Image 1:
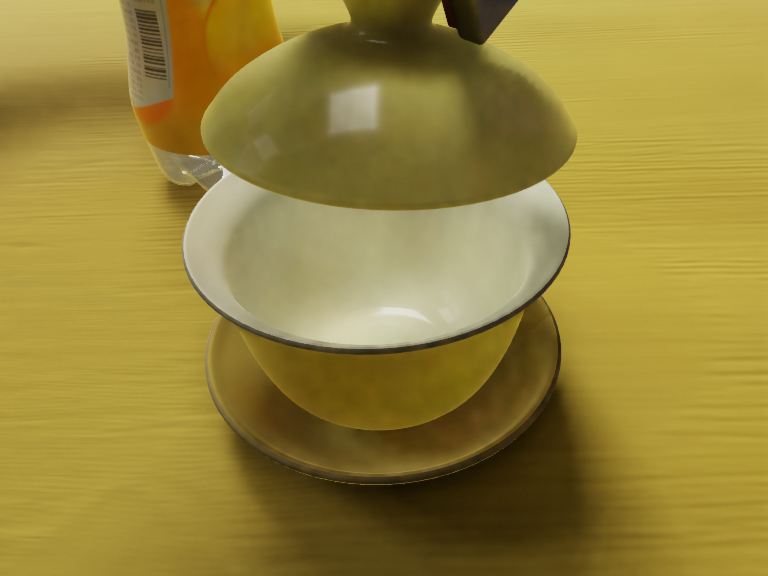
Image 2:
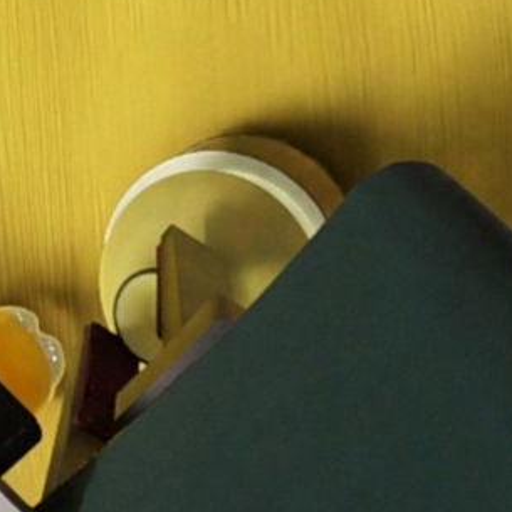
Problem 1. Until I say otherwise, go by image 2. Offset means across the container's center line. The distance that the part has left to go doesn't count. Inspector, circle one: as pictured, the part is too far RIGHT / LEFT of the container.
Right
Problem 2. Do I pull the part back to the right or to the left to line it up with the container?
left
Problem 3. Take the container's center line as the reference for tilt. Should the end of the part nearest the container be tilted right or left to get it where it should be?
left
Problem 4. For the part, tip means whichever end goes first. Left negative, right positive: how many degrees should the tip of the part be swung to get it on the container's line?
-4°
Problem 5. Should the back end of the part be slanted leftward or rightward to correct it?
It should be slanted rightward.
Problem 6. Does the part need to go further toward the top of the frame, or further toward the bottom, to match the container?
Further toward the bottom
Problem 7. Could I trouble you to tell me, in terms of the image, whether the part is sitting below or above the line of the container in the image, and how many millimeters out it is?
Above, 4.8 mm
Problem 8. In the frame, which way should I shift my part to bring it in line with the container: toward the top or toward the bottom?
bottom
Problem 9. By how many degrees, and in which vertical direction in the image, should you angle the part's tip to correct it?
3° up
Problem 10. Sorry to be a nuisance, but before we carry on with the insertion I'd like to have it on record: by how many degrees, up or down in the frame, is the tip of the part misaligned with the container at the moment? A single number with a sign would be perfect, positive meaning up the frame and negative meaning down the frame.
-3°
